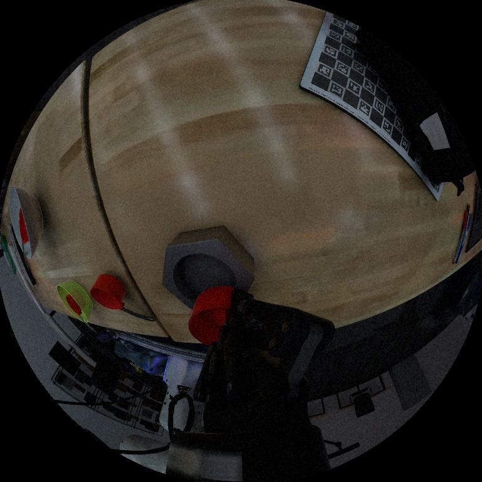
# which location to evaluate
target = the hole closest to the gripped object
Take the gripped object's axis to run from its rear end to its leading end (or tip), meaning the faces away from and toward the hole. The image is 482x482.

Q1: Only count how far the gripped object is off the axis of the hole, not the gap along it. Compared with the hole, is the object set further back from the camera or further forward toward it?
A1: Further back
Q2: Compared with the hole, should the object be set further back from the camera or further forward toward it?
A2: Further forward
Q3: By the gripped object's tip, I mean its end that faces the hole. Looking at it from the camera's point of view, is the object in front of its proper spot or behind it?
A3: behind
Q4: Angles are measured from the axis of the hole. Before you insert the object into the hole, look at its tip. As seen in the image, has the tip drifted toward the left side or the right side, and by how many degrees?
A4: The left side, 4 degrees
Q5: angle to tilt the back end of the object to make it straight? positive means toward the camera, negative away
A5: -2°
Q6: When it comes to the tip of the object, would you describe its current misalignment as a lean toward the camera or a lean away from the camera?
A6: Away
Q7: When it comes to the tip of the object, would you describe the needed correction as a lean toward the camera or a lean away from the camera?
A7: Toward
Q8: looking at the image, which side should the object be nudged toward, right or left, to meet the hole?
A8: left
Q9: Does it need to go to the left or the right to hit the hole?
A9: left
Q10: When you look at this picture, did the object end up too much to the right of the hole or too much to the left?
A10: right
